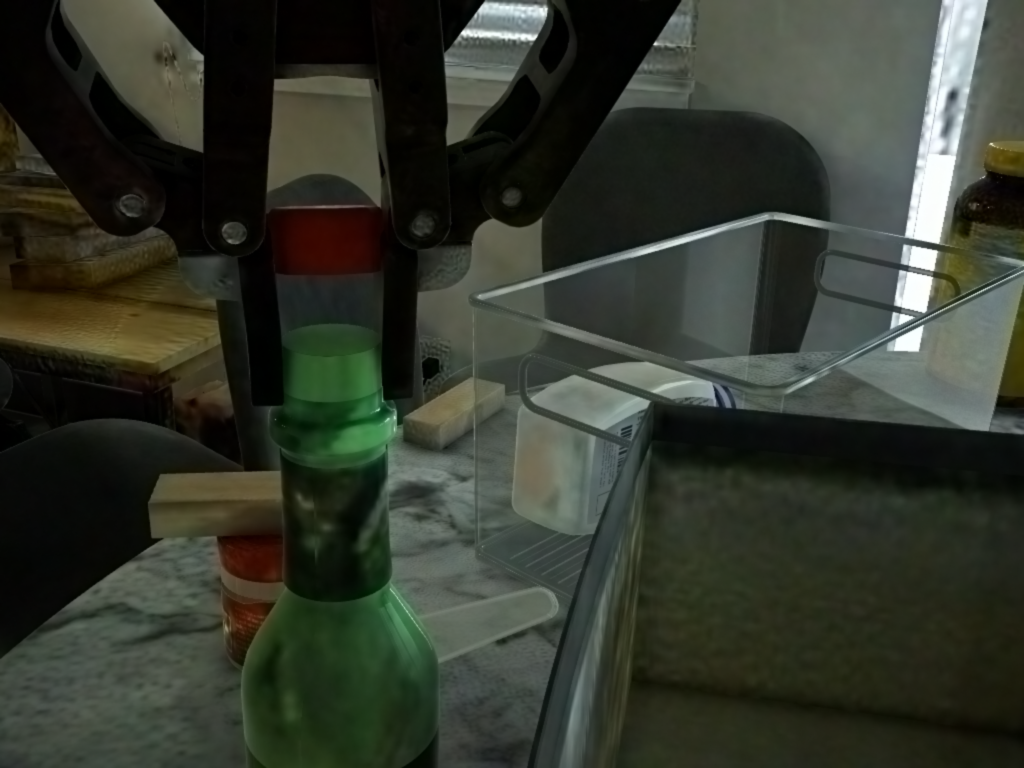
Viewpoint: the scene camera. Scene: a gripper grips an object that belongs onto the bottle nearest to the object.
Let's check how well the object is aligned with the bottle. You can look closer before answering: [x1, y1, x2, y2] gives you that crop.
[210, 150, 480, 420]
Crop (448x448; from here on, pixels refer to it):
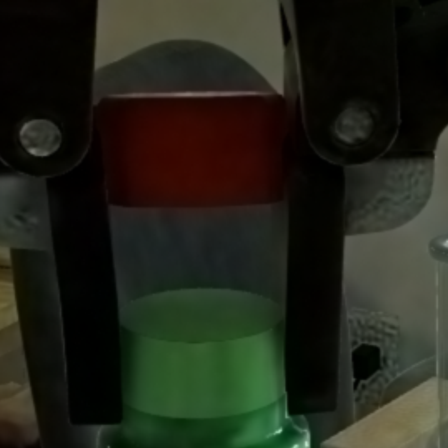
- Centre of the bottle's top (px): (200, 313)
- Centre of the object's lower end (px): (196, 200)
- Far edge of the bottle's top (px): (200, 287)
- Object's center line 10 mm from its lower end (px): (193, 122)
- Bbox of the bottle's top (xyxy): [115, 287, 284, 342]
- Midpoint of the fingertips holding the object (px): (201, 381)
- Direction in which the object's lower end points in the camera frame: [0.01, 0.98, 0.18]
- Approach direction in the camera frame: [-0.03, 0.93, 0.36]
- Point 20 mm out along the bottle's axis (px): (196, 165)
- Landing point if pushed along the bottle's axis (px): (200, 314)
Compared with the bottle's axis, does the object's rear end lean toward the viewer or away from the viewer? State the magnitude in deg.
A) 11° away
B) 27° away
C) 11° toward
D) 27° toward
A
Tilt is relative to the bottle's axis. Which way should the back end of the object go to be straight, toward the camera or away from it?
Toward the camera, by 11°.
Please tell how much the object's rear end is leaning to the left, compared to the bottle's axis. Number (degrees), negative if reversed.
1
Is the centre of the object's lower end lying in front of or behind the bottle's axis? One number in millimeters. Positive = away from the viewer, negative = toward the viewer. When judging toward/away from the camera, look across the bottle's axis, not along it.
-0.2
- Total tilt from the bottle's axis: 11°
